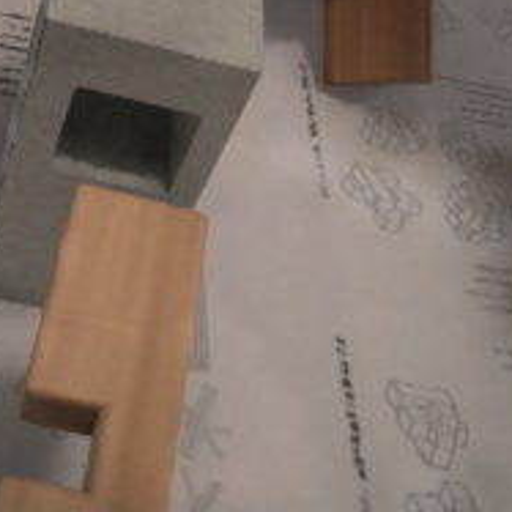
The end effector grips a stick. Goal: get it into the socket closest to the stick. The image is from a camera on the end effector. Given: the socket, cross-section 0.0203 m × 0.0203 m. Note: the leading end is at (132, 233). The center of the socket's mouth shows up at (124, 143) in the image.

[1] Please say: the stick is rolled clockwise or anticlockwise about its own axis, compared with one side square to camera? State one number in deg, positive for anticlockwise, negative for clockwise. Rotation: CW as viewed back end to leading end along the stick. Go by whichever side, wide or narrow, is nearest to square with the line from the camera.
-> -4
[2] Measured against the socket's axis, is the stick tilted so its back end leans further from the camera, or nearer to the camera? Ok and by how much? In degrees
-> Further, 1°
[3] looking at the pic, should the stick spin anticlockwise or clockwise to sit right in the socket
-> clockwise
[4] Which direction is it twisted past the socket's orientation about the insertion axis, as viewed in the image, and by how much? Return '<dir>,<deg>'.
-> counterclockwise,4
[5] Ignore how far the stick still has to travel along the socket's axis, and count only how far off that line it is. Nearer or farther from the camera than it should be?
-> nearer
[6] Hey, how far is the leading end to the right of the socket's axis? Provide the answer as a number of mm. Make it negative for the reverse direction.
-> 2.6
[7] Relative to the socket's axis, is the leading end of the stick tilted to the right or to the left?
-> Right
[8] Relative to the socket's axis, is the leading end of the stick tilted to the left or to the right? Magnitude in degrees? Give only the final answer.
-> Right, 5°
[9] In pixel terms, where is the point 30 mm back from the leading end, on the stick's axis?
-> (91, 433)
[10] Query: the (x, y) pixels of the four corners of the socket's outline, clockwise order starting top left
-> (75, 85), (204, 116), (167, 195), (48, 169)
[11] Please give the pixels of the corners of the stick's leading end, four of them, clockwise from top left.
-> (77, 178), (212, 211), (182, 283), (59, 254)
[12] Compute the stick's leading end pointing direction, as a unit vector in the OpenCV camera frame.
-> [0.12, -0.72, 0.68]
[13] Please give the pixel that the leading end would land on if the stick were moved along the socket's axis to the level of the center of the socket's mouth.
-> (142, 126)
